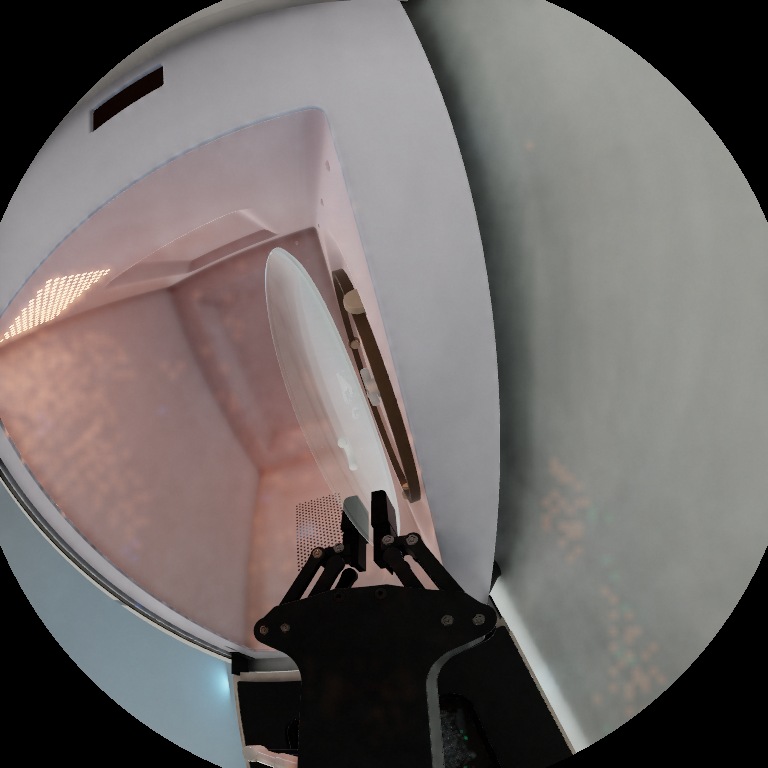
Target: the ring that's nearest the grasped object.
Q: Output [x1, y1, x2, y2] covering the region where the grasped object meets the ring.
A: [100, 170, 540, 610]
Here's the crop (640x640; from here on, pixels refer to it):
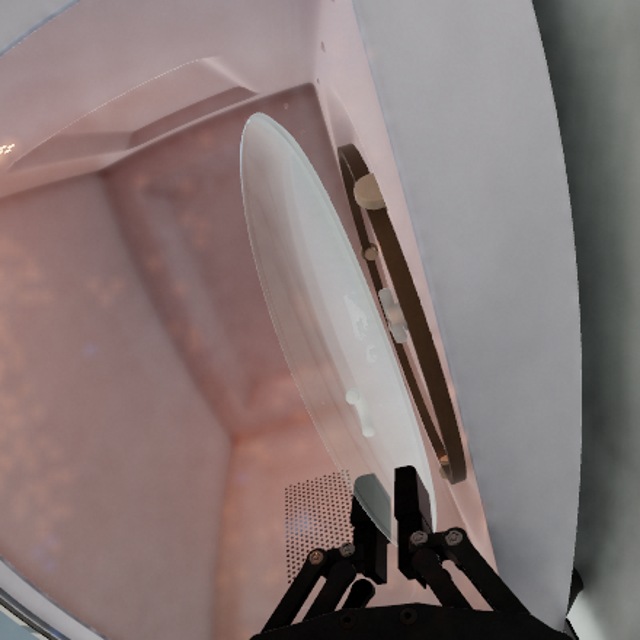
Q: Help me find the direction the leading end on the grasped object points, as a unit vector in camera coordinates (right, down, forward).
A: [0.93, -0.36, 0.01]
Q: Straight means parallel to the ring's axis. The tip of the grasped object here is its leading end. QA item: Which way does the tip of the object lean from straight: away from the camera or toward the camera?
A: The tip leans 6° toward the camera.
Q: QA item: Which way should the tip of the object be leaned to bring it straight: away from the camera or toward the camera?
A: The tip should be leaned 6° away from the camera.
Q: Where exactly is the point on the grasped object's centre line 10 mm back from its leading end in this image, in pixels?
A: (351, 330)
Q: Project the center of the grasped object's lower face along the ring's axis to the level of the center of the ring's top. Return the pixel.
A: (389, 317)
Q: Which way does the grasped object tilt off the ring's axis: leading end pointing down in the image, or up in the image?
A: Up
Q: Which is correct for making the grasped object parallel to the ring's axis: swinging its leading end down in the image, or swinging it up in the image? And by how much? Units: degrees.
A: Down, 2°
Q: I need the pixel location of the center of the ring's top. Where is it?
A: (390, 317)
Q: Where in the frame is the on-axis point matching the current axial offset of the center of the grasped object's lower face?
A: (368, 324)
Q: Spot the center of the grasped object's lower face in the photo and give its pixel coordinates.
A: (368, 324)
